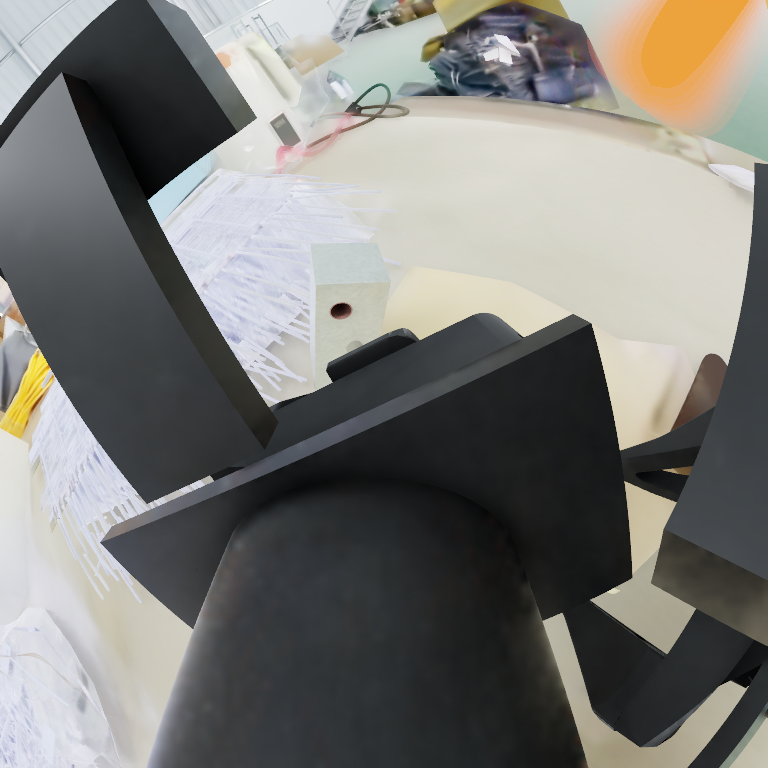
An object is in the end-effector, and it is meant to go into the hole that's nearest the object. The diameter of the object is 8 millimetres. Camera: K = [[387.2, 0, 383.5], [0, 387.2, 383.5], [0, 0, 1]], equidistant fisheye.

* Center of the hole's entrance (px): [341, 311]
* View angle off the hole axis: 42.7°
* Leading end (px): [353, 346]
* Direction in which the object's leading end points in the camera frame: [-0.42, -0.71, 0.57]

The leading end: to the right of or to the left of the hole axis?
Right

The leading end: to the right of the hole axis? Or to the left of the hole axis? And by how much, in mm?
Right, 3 mm
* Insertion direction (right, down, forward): [-0.20, -0.79, 0.58]

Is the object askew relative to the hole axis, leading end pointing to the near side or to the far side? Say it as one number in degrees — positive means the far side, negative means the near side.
1.8
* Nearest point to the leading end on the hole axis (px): [349, 352]
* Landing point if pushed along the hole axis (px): [345, 305]

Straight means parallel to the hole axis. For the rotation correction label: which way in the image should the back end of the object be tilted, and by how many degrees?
Left, 13.0°

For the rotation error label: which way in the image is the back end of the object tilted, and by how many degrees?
Right, 13.0°
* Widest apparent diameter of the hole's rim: 21 px
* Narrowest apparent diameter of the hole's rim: 15 px

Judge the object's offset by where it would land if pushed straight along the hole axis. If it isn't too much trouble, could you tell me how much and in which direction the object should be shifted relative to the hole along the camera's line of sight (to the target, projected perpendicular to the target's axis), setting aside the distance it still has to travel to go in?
3 mm away from the camera

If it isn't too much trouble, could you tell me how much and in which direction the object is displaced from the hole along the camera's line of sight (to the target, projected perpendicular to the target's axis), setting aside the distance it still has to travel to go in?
3 mm toward the camera
